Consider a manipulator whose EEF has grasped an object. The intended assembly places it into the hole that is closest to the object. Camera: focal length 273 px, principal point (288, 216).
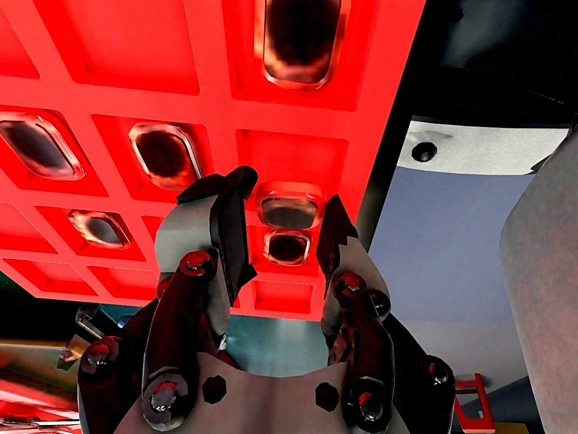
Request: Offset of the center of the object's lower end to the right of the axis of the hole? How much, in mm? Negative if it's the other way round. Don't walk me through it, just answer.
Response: 0.8

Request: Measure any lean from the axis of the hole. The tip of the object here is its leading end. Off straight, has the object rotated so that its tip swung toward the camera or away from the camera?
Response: Toward the camera

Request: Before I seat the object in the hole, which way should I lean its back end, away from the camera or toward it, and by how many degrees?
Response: Toward the camera, by 19 degrees.

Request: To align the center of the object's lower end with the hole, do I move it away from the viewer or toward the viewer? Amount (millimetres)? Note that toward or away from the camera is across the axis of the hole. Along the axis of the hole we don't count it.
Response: Toward, 3.1 mm

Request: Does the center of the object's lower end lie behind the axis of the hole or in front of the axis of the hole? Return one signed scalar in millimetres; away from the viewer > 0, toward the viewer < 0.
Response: 3.1
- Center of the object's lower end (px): (290, 199)
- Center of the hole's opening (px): (290, 179)
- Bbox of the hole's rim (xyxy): [235, 128, 352, 218]
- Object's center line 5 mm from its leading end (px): (289, 208)
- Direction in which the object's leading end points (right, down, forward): [0.06, -0.91, 0.41]
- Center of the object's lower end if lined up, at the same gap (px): (288, 194)
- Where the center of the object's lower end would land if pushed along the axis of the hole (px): (291, 184)
